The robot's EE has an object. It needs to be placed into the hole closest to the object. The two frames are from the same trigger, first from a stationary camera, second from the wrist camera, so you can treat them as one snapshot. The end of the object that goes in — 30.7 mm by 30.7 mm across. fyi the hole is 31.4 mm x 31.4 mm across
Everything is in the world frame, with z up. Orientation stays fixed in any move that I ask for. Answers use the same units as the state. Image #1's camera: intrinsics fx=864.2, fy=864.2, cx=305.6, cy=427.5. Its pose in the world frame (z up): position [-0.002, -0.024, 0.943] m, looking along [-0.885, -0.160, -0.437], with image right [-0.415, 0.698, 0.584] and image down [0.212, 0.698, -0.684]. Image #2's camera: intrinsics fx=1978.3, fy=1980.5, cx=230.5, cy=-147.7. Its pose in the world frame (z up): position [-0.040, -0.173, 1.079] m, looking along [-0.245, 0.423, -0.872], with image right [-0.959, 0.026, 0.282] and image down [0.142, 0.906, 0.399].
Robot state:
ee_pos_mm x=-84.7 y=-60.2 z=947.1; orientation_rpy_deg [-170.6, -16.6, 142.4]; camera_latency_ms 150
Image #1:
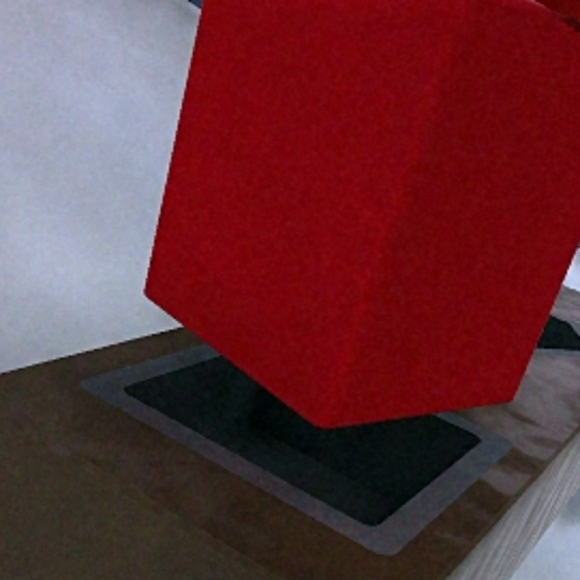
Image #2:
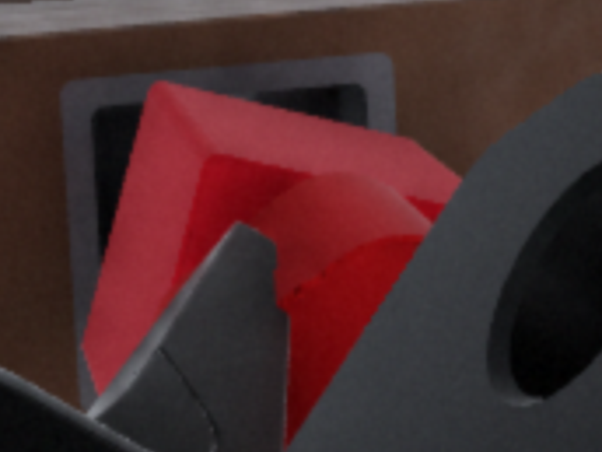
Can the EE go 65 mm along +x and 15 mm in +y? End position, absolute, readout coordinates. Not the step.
x=-19.7 y=-45.2 z=947.1
